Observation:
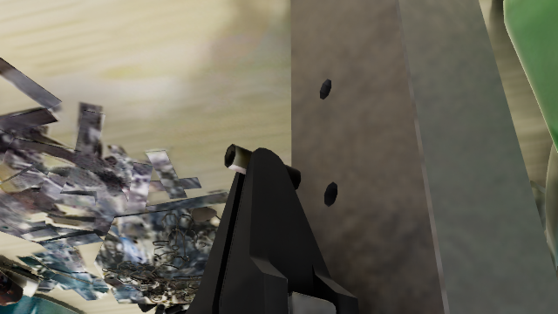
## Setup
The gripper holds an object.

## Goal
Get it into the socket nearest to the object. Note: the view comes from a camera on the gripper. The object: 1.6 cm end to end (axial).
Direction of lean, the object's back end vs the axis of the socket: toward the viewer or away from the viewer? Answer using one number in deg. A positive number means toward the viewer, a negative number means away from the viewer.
5
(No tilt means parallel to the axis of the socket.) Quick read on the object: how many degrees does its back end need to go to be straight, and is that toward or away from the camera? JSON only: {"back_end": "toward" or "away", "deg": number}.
{"back_end": "away", "deg": 5}
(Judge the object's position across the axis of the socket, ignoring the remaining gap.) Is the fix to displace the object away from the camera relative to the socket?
Yes
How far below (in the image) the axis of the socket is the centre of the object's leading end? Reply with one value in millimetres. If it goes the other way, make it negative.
0
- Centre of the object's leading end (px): [294, 180]
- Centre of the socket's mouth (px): [330, 194]
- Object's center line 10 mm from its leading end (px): [256, 165]
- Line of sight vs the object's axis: 57 degrees
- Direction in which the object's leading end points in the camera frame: [0.80, 0.32, 0.51]
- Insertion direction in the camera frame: [0.83, 0.34, 0.44]
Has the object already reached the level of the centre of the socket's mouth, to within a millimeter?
No
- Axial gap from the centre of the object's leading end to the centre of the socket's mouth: 11 mm
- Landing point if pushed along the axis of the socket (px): [336, 196]
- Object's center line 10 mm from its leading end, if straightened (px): [254, 164]
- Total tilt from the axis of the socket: 5 degrees
